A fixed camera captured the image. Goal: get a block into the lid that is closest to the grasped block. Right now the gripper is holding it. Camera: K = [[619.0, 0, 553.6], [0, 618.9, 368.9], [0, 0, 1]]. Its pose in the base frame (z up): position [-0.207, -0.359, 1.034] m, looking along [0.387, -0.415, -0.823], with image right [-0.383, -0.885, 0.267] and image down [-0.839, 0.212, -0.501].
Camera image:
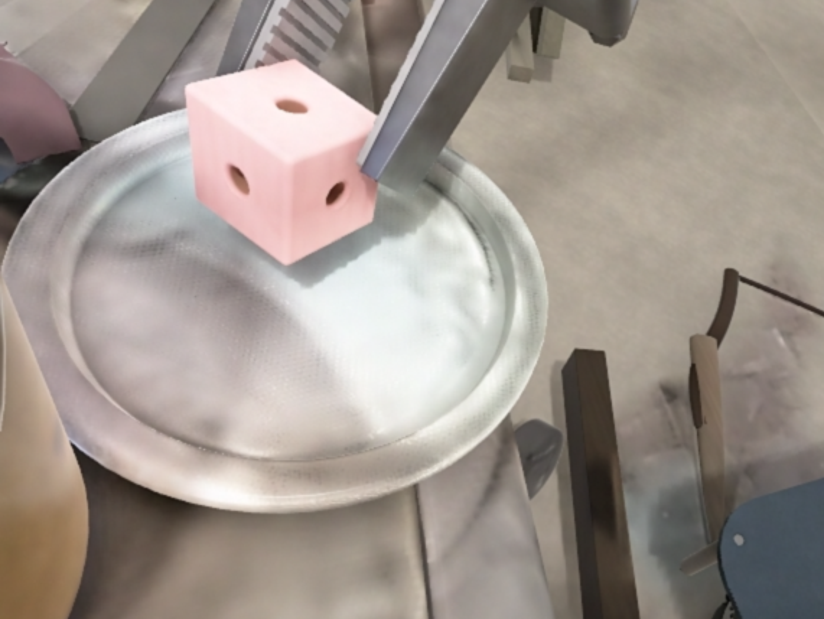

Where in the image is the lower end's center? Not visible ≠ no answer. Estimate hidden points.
(288, 211)

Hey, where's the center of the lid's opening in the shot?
(308, 261)

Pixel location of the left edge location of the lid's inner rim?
(50, 270)

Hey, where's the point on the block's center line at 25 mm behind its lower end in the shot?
(291, 122)

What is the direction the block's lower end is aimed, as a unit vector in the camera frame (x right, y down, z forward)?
[-0.33, 0.62, 0.71]

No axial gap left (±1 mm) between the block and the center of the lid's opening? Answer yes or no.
No

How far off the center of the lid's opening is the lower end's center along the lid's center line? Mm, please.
12.6 mm

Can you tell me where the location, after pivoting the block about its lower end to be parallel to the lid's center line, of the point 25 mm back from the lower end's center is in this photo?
(278, 130)

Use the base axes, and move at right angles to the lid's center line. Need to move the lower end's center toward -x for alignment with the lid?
Yes

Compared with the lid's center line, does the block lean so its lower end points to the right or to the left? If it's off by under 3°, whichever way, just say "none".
Left

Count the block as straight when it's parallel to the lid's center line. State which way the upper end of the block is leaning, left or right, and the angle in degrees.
Right, 6 degrees

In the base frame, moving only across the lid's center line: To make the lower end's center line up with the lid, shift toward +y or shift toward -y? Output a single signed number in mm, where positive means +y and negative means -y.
-2.7

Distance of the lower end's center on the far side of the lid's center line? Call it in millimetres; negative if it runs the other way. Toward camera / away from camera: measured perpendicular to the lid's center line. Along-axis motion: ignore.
5.9

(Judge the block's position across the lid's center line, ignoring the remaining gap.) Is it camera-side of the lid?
No.

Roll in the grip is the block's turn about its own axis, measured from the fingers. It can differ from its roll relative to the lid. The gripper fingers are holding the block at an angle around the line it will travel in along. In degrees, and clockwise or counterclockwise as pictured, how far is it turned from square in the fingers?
8 degrees, clockwise

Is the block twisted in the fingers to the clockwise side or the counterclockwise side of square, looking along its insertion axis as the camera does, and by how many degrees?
the clockwise side, 8 degrees

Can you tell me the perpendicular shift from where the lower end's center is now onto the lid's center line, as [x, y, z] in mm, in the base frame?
[-6.3, -2.7, 0.0]

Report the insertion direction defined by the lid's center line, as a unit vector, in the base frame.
[0.00, 0.00, -1.00]

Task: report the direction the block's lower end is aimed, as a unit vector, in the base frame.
[-0.11, 0.13, -0.99]

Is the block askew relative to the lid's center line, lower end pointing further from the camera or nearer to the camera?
Nearer

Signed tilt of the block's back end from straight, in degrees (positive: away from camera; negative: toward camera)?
+8°
